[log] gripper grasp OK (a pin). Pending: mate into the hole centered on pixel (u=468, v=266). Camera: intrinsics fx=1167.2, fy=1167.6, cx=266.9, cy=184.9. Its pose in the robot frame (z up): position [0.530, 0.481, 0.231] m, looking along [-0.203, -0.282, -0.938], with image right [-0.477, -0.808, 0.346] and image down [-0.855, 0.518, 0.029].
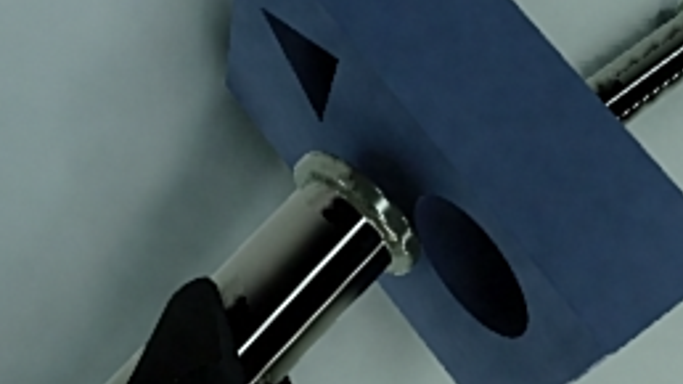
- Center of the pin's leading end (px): [364, 204]
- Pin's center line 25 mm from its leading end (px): [262, 311]
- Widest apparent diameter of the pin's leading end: 154 px
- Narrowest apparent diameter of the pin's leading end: 47 px
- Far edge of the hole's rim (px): [441, 280]
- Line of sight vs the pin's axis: 72°
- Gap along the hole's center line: 5.6 mm
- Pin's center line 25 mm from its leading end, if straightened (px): [242, 285]
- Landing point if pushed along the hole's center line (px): [390, 187]

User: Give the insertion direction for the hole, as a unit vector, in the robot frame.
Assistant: [0.00, -1.00, 0.00]

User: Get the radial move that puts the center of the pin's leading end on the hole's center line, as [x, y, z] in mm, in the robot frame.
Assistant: [-14.3, 0.0, 13.4]

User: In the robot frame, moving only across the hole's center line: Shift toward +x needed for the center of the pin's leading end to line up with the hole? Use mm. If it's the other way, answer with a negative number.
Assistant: -14.3

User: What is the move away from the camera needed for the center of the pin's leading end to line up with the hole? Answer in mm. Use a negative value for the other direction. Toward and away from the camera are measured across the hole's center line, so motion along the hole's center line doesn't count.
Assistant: -8.2

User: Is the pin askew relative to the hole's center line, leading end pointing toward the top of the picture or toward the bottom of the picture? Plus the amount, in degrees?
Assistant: Up, 12°

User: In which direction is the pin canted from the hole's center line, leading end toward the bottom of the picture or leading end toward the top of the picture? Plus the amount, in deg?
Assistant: Up, 12°
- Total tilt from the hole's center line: 12°
